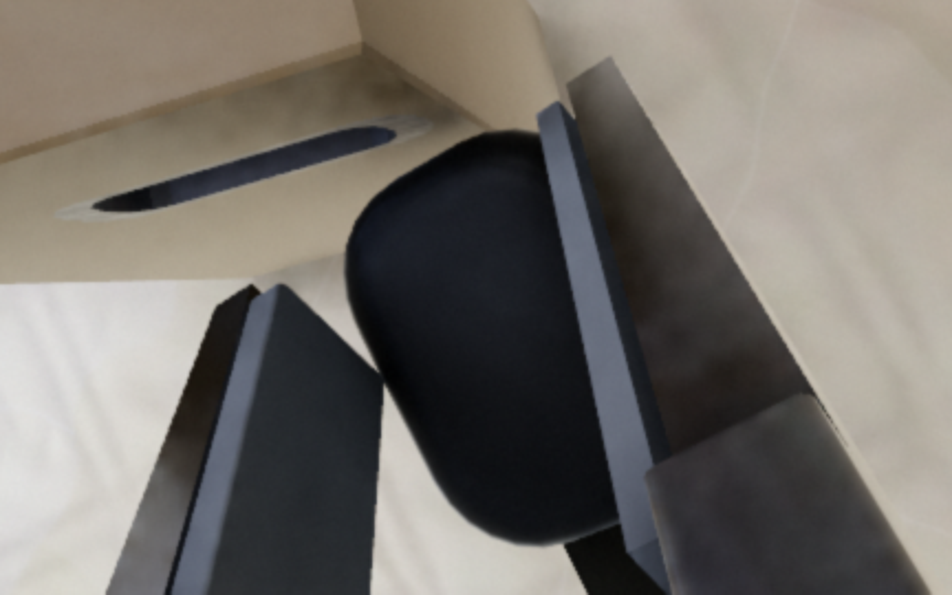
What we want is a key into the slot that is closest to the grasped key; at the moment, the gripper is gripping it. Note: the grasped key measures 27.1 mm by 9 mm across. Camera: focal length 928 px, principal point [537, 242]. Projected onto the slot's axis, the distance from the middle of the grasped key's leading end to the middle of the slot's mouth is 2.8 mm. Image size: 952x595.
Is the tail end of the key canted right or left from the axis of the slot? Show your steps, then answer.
Leading end at [433, 159]
30 mm back along its center line: [583, 459]
If it were straight, that would be at [512, 488]
The difference has a component of 75.2 px right
At about 11.23 px/mm, that's 75.2 / 11.23 = 6.7 mm
Its tail end leans asin(6.7 / 30) = 13° that way, so its leading end points left
Answer: Right
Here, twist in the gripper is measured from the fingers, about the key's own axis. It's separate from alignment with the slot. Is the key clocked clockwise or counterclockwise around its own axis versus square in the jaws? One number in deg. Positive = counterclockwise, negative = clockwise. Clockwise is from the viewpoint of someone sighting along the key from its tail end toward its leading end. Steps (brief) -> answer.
Across its leading end, its midline runs from [358, 202] to [514, 113]
Square in the fingers, that would run from [354, 202] to [516, 113]
So it's rolled about 5° counterclockwise
Answer: 5
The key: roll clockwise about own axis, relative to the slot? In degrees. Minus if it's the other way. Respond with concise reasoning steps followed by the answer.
Across its leading end, its midline runs from [358, 202] to [514, 113]
Matched to the slot, that would run from [351, 203] to [518, 114]
So it's rolled about 10° counterclockwise
Answer: -10
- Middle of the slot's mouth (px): [245, 171]
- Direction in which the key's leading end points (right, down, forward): [-0.45, -0.89, 0.02]
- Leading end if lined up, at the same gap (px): [252, 201]
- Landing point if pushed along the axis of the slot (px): [426, 129]
